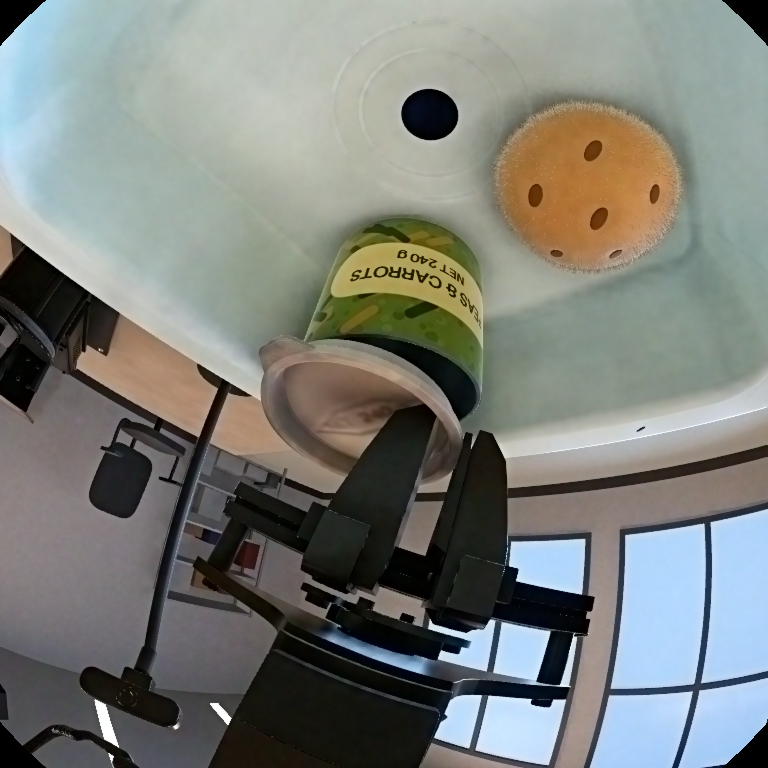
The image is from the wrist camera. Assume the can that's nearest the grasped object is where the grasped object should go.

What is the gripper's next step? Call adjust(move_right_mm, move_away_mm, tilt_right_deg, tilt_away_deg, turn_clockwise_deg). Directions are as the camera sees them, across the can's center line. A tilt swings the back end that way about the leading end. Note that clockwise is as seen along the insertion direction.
adjust(5.9, 2.7, 7, 11, 0)
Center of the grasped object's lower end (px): x=364, y=411
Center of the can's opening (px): x=386, y=392
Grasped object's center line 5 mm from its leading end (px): x=359, y=423
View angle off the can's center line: 62°
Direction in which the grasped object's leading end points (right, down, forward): [0.26, -0.71, 0.65]
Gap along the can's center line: 9.5 mm
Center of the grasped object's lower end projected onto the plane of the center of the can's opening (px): x=369, y=385
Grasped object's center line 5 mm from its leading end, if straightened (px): x=360, y=425
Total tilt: 13°
